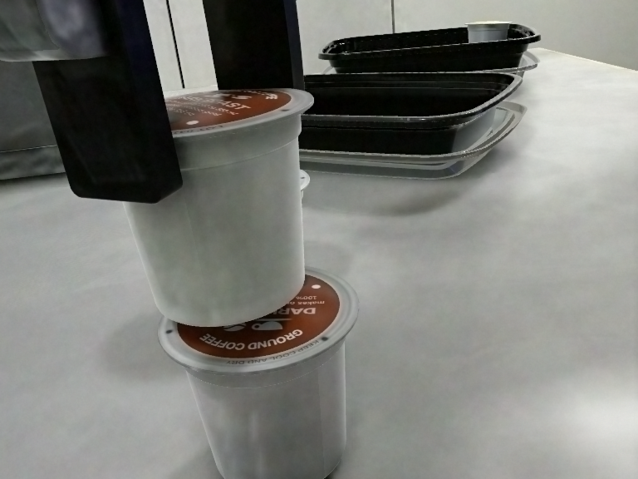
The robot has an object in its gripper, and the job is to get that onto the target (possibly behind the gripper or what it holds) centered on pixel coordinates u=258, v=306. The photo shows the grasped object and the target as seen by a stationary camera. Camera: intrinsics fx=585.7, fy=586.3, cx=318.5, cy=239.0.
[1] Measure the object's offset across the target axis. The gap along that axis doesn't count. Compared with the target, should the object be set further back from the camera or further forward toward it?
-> Further forward
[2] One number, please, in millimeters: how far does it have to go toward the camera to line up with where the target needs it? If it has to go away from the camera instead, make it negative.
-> +2 mm
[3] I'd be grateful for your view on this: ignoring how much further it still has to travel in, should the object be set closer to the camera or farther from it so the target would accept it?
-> closer
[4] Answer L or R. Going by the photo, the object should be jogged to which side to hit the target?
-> R
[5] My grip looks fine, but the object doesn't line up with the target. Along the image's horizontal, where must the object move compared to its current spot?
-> To the right of it.
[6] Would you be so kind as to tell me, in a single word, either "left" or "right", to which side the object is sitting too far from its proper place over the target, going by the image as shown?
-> left
